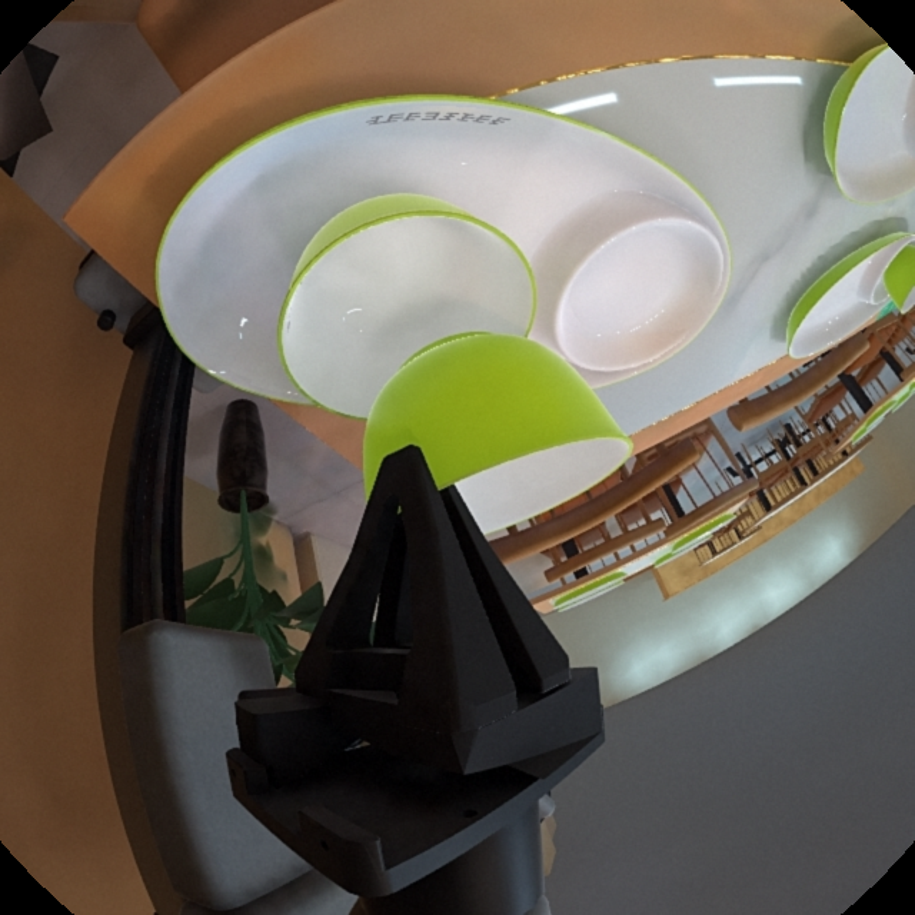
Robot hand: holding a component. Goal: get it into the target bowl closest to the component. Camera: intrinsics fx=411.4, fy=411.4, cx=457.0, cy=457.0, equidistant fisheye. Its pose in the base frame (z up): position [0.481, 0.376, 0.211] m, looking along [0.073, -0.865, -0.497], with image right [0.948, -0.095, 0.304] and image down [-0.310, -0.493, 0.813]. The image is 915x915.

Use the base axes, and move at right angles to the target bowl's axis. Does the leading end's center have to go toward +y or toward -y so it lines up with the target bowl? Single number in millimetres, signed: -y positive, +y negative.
-26.2
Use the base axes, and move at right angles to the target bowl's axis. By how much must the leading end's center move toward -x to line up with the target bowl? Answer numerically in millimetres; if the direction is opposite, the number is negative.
13.8
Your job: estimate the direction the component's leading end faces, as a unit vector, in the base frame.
[0.00, 0.17, -0.99]
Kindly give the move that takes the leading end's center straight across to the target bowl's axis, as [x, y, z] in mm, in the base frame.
[-13.8, 26.2, 0.0]
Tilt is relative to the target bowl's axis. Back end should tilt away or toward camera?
toward
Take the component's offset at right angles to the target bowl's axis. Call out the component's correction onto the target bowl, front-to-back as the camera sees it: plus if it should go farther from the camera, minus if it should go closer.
-27.8 mm
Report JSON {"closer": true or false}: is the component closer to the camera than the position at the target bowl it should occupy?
{"closer": false}
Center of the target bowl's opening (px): (413, 335)
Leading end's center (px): (454, 374)
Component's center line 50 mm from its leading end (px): (492, 470)
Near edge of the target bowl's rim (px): (366, 229)
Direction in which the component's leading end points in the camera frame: [-0.32, -0.88, 0.34]
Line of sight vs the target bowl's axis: 42°
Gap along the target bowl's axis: 5.3 mm
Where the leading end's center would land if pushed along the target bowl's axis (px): (451, 366)
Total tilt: 10°
